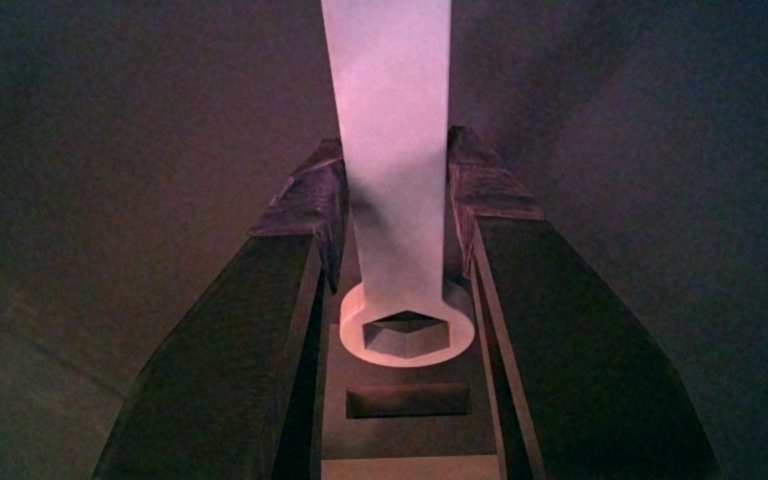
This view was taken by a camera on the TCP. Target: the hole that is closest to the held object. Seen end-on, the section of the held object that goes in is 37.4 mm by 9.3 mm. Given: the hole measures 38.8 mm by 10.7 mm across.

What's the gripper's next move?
Move the held object 1 mm left and 10 mm toward the camera. Then slide it straight in.
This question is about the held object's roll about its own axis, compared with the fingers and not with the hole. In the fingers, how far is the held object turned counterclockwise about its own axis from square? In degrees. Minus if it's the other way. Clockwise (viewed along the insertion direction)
0
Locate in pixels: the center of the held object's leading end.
(408, 353)
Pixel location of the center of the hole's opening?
(408, 400)
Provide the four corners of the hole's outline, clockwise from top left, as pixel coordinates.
(346, 386), (469, 382), (473, 414), (345, 419)
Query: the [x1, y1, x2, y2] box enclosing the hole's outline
[345, 382, 473, 419]
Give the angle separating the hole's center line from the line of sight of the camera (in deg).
24 degrees
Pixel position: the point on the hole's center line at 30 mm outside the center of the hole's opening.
(405, 355)
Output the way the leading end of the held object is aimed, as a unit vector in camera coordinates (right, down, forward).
[0.06, 0.61, 0.79]
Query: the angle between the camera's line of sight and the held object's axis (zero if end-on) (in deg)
28 degrees
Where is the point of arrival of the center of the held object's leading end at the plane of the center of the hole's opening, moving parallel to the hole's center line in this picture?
(409, 371)
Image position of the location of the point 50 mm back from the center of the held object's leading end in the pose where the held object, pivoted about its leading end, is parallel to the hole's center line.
(403, 257)
